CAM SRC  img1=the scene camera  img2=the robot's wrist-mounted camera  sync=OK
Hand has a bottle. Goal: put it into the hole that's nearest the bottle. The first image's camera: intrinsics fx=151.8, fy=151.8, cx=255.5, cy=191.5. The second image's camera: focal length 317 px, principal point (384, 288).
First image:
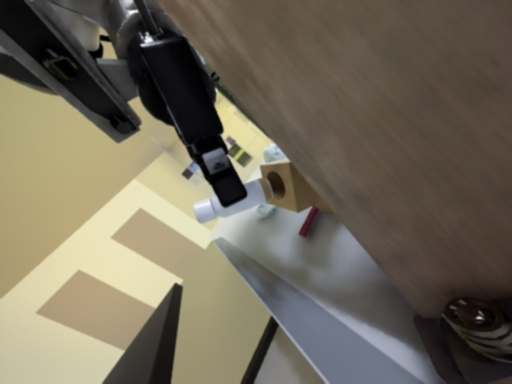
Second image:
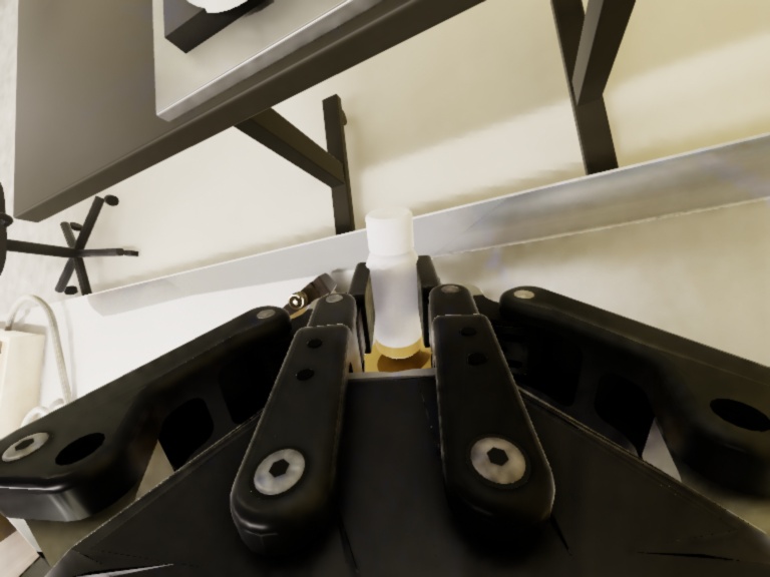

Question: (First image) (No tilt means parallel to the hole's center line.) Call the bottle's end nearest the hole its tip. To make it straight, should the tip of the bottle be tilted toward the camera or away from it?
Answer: The tip should be tilted 15° away from the camera.
